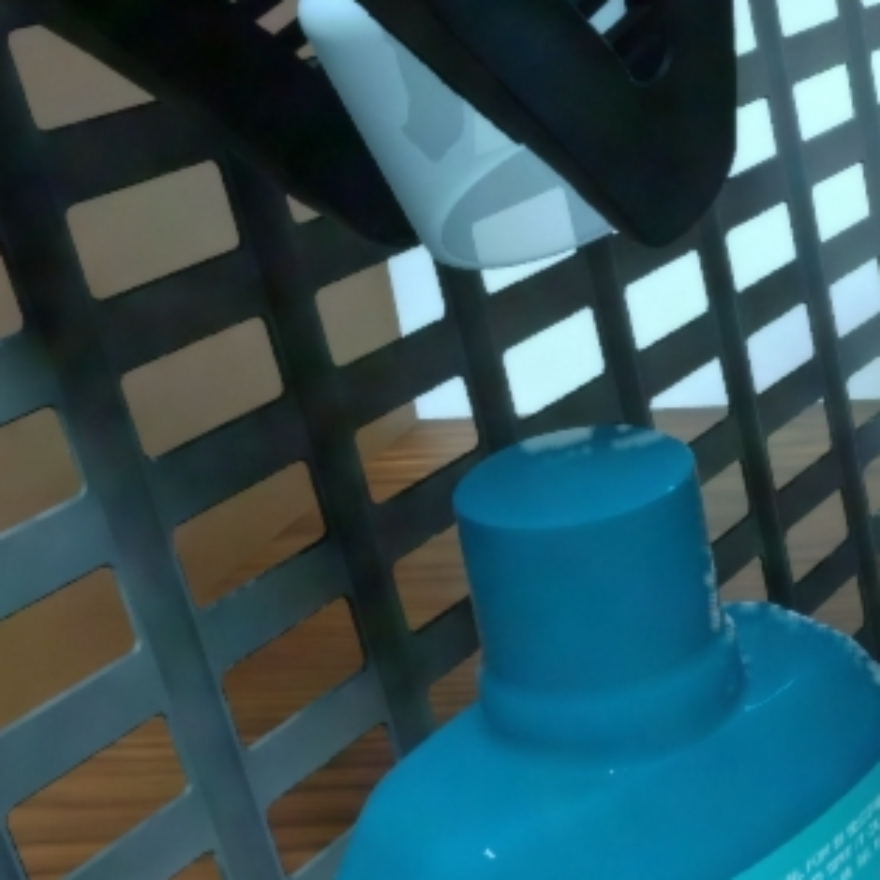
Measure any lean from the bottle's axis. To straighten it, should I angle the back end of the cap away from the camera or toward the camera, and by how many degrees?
Away from the camera, 10 degrees

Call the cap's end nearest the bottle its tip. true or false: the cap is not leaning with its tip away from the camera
false

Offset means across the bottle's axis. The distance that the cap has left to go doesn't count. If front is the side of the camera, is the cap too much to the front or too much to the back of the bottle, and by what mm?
Too much to the back, 1.8 mm.

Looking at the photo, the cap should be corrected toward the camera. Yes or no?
Yes

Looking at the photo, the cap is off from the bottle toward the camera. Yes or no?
No

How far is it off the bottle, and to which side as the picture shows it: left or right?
5.6 mm to the right

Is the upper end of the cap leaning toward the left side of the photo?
Yes

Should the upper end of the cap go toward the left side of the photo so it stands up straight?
No
